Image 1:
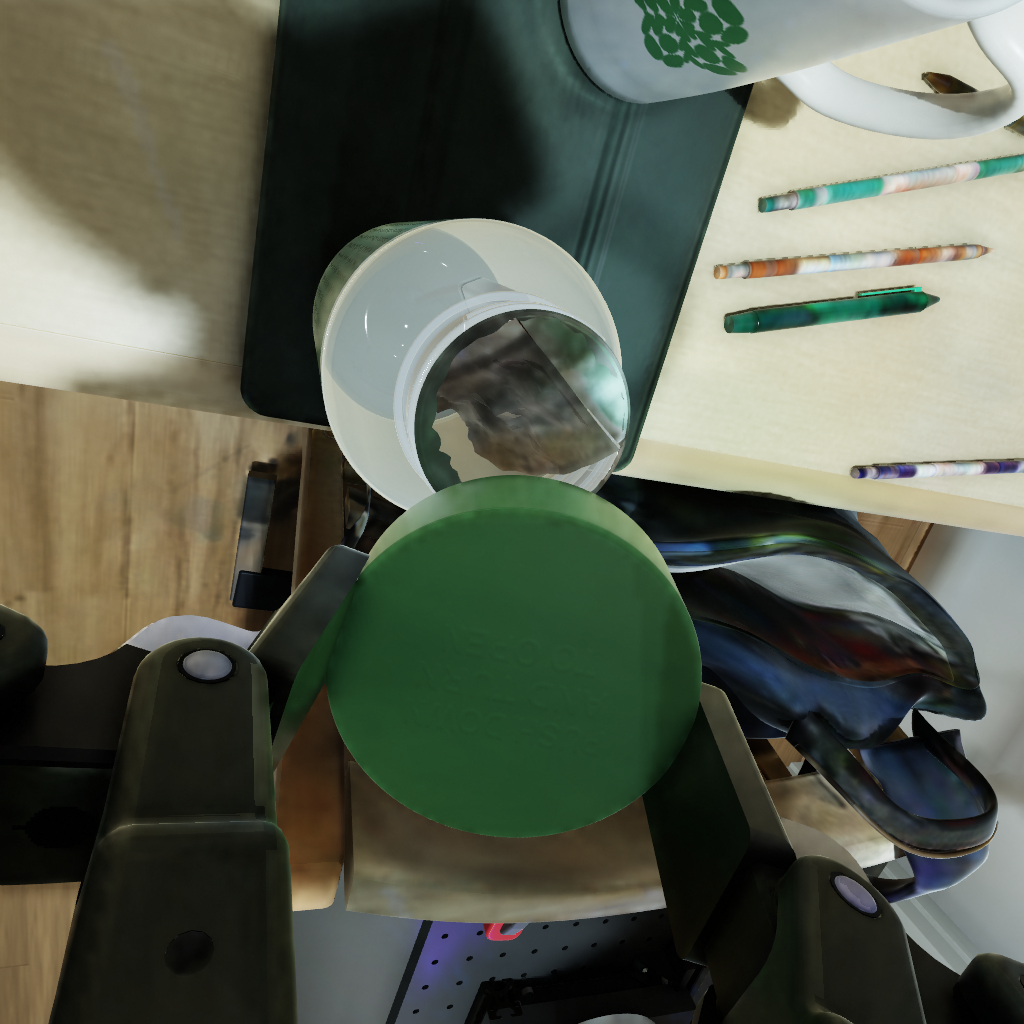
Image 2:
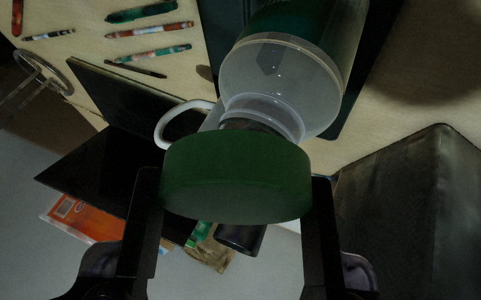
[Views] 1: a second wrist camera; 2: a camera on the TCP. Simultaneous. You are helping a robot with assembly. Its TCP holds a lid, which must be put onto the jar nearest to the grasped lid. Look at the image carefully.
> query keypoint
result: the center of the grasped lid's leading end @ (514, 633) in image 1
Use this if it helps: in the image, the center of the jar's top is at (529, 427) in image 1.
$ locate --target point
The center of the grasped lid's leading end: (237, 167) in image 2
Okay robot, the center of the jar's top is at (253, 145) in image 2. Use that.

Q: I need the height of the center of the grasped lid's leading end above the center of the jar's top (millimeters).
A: 29.9 mm

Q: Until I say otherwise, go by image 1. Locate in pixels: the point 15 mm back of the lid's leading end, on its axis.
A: (512, 678)

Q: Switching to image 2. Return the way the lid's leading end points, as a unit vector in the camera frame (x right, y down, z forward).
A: [0.05, -0.88, 0.47]

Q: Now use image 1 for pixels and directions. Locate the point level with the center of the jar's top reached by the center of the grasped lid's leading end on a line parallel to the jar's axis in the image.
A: (475, 559)

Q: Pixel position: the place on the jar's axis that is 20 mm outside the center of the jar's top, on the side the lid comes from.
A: (564, 457)

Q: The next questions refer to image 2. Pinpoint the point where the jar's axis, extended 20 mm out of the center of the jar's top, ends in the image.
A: (240, 174)

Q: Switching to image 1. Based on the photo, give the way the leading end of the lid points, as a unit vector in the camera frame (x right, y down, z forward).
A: [0.02, -0.30, 0.95]

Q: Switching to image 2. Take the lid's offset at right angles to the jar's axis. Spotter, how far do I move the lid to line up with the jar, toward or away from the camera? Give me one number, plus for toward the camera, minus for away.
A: -32.1 mm

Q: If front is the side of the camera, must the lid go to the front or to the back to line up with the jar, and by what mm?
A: To the back, 32.1 mm.

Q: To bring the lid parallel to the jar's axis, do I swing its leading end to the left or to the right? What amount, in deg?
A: right, 19 degrees

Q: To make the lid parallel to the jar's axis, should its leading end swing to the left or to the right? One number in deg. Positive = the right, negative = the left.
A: +19

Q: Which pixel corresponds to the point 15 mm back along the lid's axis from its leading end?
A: (235, 201)

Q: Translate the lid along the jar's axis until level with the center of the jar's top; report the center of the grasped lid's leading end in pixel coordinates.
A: (261, 114)

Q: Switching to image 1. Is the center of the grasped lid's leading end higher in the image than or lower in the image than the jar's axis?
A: lower

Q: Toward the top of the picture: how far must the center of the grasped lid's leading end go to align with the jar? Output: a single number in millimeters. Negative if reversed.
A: +29.6
